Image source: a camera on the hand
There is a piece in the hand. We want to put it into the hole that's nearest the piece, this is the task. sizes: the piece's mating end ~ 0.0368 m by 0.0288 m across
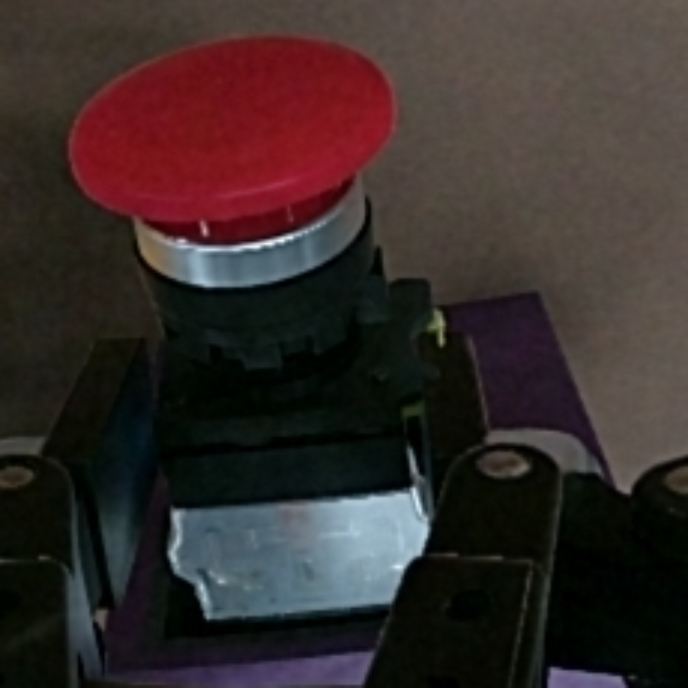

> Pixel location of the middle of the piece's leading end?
(318,551)
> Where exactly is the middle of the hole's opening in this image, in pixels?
(290,561)
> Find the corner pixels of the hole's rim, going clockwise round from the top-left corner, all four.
(177,513), (404,488), (422,613), (162,639)
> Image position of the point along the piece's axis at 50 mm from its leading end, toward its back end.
(264,291)
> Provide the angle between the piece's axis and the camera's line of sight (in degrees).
42.4°
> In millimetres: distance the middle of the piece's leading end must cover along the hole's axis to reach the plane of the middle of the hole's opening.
2 mm
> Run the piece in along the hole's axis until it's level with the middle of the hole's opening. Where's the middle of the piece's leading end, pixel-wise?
(319,559)
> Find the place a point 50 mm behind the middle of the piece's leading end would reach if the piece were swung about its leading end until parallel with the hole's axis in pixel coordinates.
(264,271)
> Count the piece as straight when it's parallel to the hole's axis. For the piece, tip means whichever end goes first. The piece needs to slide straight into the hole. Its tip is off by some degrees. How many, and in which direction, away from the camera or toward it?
5.8 degrees, away from the camera.
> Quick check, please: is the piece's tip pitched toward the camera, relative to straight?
No
